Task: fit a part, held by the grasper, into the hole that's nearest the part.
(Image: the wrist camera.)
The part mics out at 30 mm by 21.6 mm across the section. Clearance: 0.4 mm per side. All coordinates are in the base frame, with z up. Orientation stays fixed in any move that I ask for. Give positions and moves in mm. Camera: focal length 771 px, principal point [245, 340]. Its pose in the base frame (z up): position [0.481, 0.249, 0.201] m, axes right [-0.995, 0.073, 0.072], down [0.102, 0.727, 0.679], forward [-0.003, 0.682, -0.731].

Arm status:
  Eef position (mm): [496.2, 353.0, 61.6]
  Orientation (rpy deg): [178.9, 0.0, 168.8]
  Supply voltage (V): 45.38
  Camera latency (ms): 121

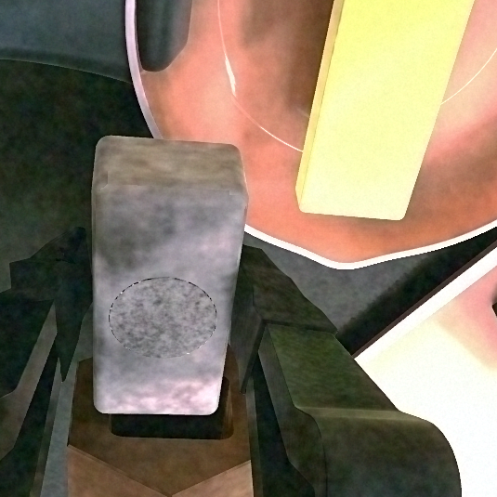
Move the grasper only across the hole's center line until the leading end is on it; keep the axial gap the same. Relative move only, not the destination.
[-4.2, 0.9, 1.9]
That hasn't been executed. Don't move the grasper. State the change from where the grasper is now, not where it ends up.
[0.0, 0.0, 0.0]
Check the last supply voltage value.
45.38 V
